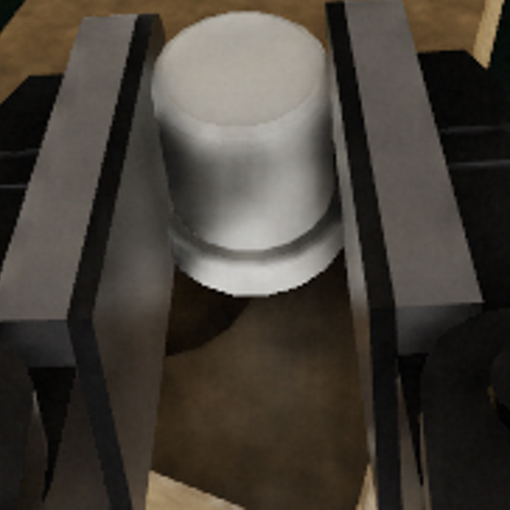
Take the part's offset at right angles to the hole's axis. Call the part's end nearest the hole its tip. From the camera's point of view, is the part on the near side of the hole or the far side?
The far side.
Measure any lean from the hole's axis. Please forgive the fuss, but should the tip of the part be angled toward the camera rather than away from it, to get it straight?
No
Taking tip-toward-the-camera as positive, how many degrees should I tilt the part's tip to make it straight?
-4.9 degrees
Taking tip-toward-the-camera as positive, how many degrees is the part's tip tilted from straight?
4.9 degrees
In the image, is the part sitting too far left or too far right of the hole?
Right
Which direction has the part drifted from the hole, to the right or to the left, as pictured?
It has drifted to the right.
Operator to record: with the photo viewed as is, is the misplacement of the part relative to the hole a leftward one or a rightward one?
Rightward
